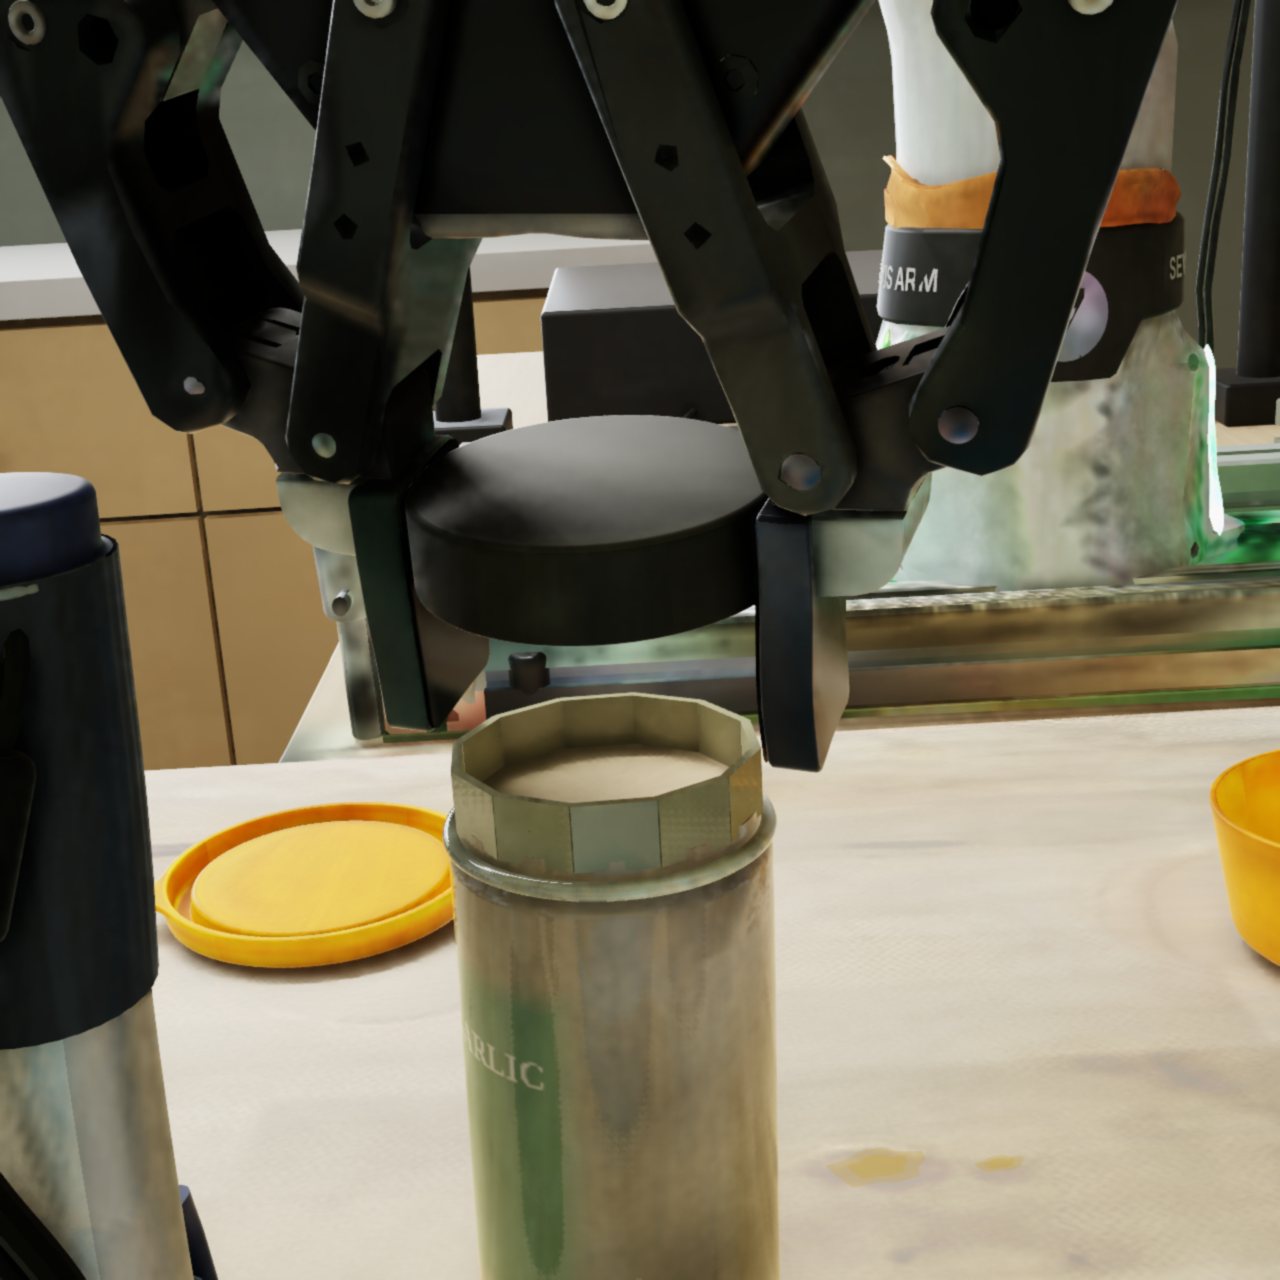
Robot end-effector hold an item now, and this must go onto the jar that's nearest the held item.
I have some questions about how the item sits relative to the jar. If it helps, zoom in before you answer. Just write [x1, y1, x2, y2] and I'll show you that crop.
[280, 420, 920, 1060]
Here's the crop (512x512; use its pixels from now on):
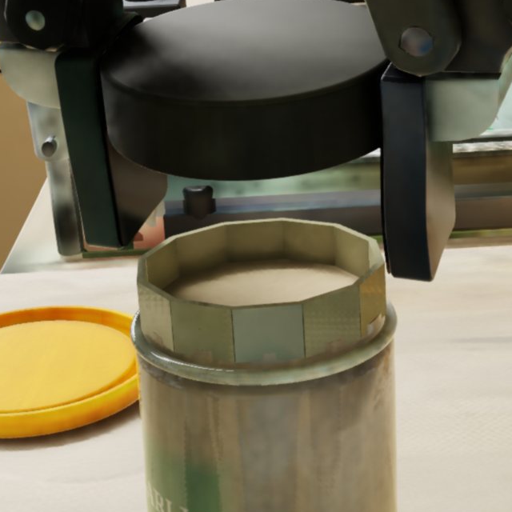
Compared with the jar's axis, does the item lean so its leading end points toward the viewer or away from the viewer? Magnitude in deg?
8° away
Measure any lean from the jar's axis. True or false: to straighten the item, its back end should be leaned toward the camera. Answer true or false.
false
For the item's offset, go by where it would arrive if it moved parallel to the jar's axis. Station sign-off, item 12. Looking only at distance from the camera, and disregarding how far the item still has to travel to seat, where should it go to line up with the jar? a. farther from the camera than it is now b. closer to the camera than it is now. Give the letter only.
a
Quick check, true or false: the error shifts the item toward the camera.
True
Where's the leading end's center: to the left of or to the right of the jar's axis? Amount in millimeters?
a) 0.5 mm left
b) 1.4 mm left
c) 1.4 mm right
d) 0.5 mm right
c
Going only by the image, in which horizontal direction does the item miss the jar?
Rightward
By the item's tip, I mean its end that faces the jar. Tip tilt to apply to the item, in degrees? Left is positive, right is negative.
+2°
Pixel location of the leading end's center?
[258, 118]
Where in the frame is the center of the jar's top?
[259, 259]
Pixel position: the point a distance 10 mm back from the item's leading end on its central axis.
[253, 62]
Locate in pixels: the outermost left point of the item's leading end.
[108, 131]
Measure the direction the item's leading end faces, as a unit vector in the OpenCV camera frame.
[0.08, 0.90, 0.43]
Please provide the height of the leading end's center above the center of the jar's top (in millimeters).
27.2
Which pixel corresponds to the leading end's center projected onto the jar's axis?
[249, 111]
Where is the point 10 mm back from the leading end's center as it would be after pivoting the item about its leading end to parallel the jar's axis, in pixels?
[254, 59]
